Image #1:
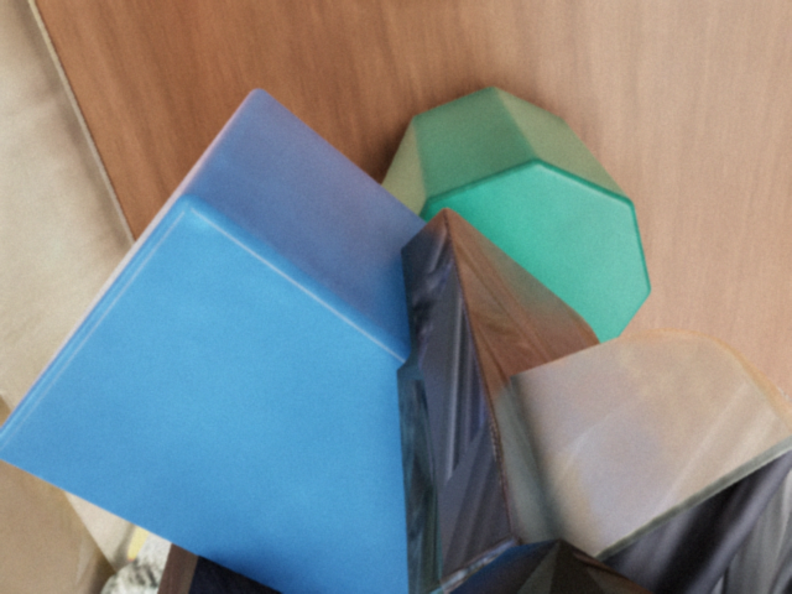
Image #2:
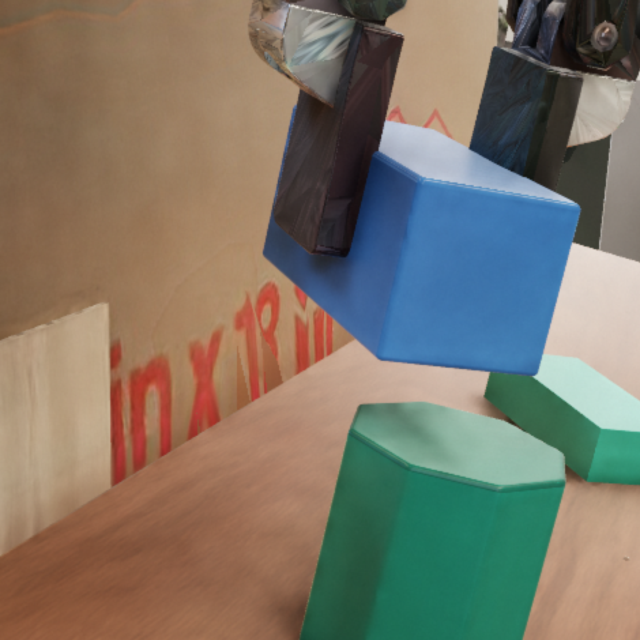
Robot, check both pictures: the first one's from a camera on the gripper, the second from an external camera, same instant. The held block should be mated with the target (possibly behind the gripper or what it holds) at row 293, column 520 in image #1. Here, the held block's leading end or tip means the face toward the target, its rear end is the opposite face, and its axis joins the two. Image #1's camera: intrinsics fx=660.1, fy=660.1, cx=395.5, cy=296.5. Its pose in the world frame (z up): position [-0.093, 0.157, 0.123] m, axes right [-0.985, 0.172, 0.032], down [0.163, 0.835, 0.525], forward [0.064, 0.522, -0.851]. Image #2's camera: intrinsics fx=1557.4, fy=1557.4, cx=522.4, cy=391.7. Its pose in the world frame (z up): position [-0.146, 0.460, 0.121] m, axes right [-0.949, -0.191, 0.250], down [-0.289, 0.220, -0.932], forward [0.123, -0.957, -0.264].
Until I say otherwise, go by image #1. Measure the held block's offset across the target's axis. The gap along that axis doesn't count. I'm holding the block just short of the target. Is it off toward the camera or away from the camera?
It's off toward the camera.
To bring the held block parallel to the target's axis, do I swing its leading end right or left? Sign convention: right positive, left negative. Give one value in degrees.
0
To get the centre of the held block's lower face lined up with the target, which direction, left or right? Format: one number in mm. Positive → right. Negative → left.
18
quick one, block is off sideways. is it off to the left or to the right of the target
to the left
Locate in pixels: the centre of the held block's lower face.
(388, 335)
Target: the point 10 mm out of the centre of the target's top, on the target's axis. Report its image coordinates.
(534, 332)
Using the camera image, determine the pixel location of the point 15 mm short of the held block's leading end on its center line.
(390, 418)
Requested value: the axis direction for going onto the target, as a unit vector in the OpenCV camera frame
[-0.03, -0.52, 0.85]
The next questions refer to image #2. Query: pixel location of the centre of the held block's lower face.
(390, 313)
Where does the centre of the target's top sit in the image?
(460, 440)
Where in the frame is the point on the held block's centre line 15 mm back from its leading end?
(409, 230)
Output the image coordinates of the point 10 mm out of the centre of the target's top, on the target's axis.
(474, 386)
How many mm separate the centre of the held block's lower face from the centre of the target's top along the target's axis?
16 mm
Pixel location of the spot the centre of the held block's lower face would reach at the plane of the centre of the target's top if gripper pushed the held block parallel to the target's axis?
(369, 399)
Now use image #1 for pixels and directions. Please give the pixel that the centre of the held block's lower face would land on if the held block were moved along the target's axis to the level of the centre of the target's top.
(386, 271)
